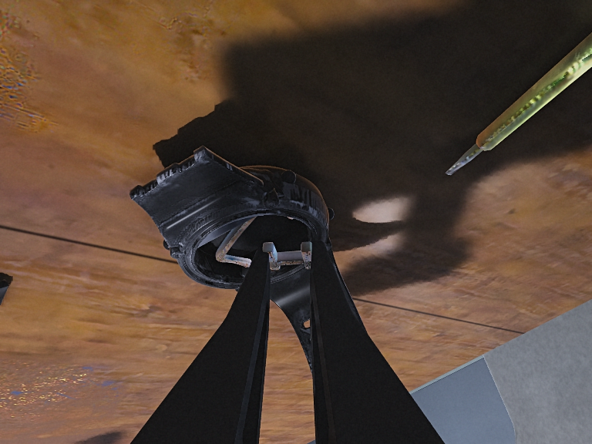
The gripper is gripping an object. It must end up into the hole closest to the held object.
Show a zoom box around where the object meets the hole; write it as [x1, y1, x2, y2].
[130, 70, 440, 380]
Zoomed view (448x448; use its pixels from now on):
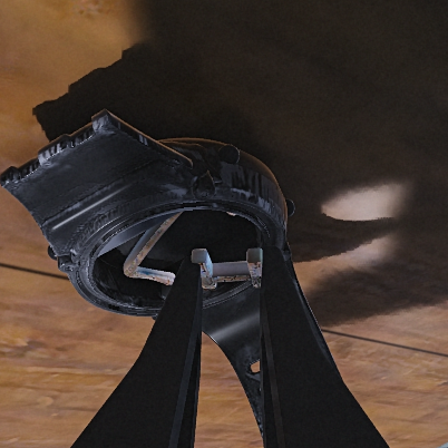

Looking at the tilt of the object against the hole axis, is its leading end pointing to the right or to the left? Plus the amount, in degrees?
13° right

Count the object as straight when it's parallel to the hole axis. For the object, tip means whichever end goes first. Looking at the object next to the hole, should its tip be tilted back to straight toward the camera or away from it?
Its tip should be tilted back away from the camera.

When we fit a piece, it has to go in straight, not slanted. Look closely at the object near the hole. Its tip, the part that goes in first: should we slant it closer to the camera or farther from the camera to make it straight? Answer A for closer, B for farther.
B

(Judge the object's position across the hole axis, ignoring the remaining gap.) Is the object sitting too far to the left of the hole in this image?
No

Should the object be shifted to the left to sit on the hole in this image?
Yes

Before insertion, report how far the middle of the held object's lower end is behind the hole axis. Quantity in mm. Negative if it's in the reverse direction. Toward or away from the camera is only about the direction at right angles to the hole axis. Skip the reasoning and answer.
-0.9

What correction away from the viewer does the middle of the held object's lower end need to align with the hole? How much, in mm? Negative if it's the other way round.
0.9
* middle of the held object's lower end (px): x=231, y=261
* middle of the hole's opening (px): x=180, y=262
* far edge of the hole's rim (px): x=192, y=302
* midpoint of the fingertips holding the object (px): x=231, y=268
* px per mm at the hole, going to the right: 4.8
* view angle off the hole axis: 58°
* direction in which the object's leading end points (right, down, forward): [0.01, -0.87, 0.49]
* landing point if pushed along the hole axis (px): x=228, y=248
